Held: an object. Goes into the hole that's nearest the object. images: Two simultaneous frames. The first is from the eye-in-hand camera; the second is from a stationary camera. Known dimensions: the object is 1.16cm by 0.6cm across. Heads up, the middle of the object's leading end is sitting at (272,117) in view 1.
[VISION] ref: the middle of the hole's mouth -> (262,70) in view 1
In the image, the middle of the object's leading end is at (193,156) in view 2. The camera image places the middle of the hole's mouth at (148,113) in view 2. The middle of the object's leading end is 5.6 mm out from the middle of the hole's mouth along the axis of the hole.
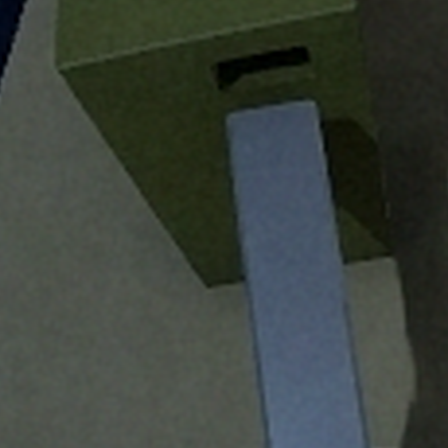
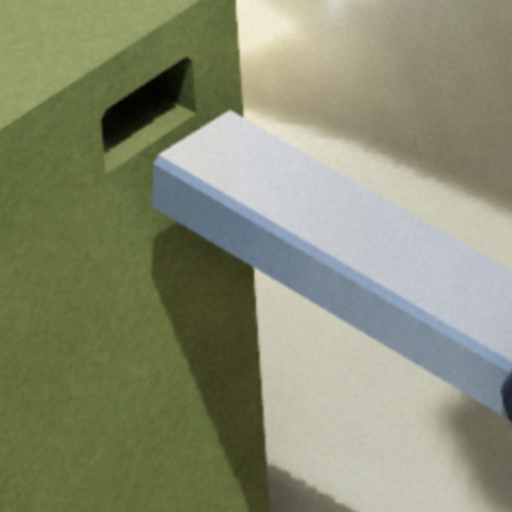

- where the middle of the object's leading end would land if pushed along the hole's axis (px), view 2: (152,136)
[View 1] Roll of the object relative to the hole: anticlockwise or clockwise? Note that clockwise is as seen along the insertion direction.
clockwise
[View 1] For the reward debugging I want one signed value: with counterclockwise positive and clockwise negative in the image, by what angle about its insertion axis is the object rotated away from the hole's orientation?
-3°
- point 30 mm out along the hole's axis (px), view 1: (289,284)
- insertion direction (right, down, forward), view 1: [-0.11, -0.88, 0.46]
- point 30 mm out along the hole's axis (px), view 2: (380,228)
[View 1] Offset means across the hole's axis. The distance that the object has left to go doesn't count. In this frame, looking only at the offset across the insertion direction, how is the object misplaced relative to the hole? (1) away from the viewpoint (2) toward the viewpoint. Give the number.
1
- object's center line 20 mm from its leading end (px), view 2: (348,246)
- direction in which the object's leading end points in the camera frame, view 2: [-0.71, -0.44, 0.55]
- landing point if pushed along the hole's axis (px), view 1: (268,82)
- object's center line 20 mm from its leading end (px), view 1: (293,262)
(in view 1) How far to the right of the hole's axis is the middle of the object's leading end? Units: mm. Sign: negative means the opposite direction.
0.5
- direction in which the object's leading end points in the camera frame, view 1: [-0.12, -0.91, 0.39]
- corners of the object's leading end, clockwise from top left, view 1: (224,114), (314,98), (318,120), (232,134)
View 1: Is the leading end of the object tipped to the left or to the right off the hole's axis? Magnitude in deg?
1° left
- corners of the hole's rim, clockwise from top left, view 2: (100,113), (191,53), (196,113), (105,174)
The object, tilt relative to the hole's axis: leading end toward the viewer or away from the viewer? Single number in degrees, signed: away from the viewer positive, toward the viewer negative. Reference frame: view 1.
-5
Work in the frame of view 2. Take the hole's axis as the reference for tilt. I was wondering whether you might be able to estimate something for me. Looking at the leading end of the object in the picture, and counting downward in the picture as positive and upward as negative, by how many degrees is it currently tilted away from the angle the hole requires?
-3°
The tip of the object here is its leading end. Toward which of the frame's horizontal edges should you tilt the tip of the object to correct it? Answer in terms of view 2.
Toward the bottom edge
